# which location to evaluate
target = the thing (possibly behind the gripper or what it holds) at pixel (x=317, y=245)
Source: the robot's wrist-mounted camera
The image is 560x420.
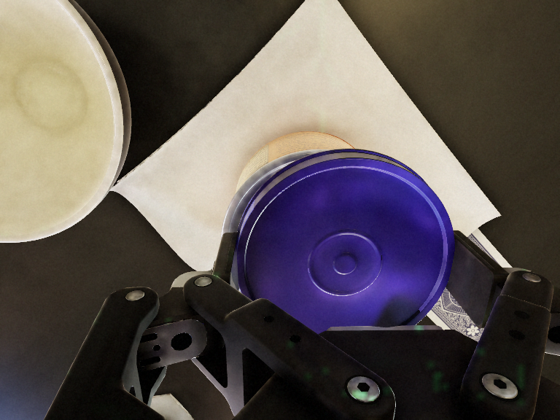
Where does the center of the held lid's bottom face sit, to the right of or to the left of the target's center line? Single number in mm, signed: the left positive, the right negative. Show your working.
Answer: Leading end at (340, 251), target at (317, 245)
Gap along the axis ≈ 12.5 mm
Pushed straight on, it lands at (335, 238)
Its miss has a component of 19.5 px to the right
Scale that way ≈ 2.22 px/mm
Offset = 19.5 / 2.22 = 8.8 mm
Answer: -8.8
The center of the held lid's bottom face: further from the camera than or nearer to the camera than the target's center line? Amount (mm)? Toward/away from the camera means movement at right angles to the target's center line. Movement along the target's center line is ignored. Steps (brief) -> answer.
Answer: Leading end at (340, 251), target at (317, 245)
Gap along the axis ≈ 12.5 mm
Pushed straight on, it lands at (335, 238)
Its miss has a component of 0.9 px nearer to the camera
Scale that way ≈ 1.98 px/mm
Offset = 0.9 / 1.98 = 0.5 mm
Answer: nearer, 0.5 mm
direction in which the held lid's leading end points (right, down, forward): [-0.03, -0.36, 0.93]
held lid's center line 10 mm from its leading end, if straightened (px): (344, 263)
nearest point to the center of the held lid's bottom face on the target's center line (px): (320, 258)
